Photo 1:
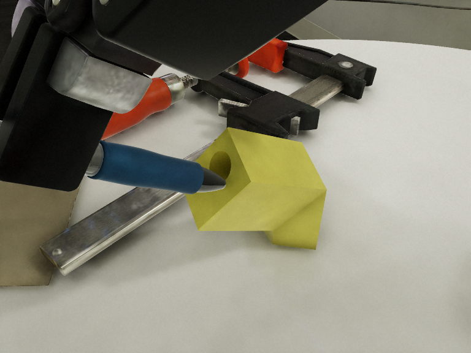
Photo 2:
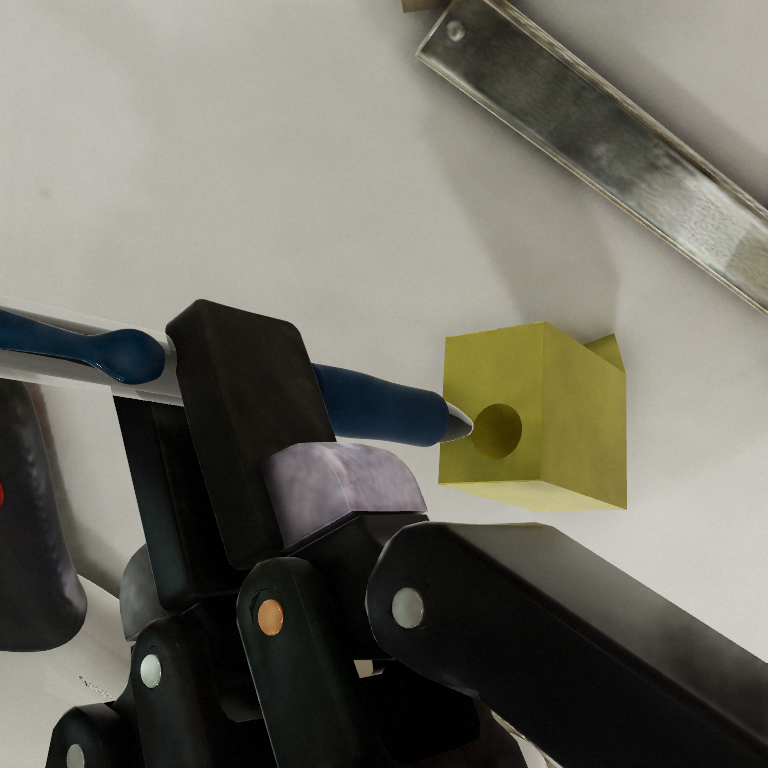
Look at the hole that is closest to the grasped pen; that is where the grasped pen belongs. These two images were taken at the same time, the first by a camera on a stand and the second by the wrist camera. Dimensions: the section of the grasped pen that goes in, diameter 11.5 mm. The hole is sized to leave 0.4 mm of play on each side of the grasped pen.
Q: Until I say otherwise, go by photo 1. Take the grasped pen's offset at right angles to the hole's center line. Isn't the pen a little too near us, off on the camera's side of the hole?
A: Yes
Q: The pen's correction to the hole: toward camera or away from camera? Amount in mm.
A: Away from camera, 3.4 mm.
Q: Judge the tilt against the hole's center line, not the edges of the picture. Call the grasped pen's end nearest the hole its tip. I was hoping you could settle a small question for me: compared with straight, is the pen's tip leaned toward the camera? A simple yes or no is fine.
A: No
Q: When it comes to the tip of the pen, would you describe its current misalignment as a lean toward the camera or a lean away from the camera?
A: Away
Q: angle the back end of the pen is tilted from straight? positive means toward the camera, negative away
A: +4°
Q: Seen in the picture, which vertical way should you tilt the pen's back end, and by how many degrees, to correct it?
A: Down, 4°
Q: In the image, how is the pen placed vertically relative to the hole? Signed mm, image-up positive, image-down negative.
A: -6.3 mm
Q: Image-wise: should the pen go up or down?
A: Up
